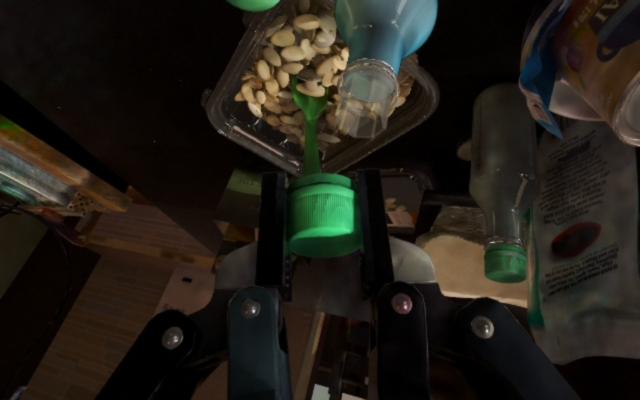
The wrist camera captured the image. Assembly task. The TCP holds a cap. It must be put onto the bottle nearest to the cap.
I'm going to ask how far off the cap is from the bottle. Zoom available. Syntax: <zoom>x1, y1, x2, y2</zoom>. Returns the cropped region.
<zoom>210, 10, 480, 280</zoom>
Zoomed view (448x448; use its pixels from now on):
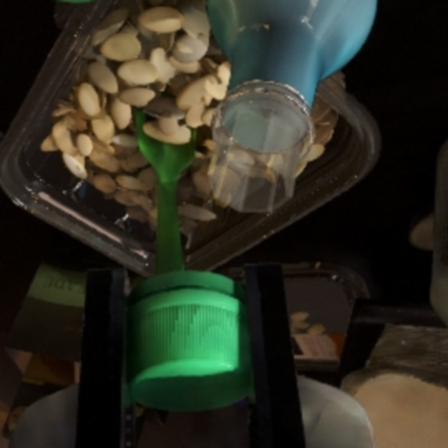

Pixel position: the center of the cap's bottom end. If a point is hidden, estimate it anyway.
(186, 303)

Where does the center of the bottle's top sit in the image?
(249, 186)

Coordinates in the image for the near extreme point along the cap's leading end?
(192, 269)

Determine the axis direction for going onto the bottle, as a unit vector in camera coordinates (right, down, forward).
[0.23, -0.86, 0.45]

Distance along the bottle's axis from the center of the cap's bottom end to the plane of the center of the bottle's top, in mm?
36.5 mm

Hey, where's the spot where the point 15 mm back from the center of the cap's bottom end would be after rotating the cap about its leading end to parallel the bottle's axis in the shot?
(169, 370)

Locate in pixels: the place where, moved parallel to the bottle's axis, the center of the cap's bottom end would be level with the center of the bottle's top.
(222, 170)

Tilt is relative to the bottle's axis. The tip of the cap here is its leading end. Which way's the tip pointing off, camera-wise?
Away from the camera.

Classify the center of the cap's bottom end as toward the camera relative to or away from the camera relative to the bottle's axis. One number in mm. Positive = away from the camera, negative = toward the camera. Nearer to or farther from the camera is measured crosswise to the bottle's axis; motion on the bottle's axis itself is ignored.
-2.9

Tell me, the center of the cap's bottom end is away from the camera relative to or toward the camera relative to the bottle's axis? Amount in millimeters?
Toward, 2.9 mm

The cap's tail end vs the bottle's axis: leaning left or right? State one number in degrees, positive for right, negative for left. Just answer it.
15

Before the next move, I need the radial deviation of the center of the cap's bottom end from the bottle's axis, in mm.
7.6 mm
